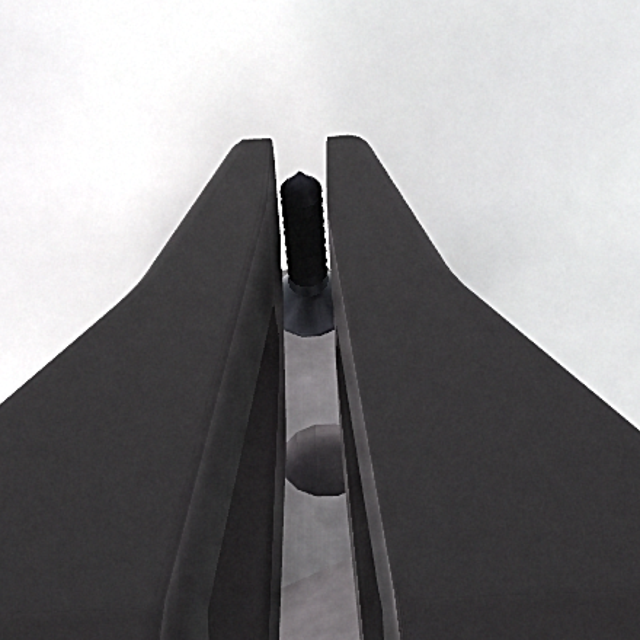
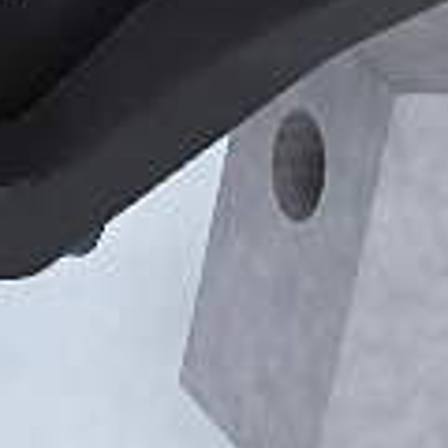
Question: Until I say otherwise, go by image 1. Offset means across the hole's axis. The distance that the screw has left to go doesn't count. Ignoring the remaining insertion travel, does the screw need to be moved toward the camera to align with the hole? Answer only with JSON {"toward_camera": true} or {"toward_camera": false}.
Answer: {"toward_camera": true}
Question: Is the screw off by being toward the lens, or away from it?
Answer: Away from the lens, 4.2 mm.
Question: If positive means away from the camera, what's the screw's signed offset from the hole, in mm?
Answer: +4.2 mm
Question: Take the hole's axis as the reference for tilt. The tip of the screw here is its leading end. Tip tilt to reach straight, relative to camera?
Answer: 9° toward the camera.
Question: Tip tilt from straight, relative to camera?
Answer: 9° away from the camera.
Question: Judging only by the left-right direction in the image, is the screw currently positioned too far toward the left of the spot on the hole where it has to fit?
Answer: Yes
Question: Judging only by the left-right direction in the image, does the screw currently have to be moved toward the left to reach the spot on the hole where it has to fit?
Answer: No
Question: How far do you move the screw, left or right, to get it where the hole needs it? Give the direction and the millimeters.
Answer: 0.8 mm right
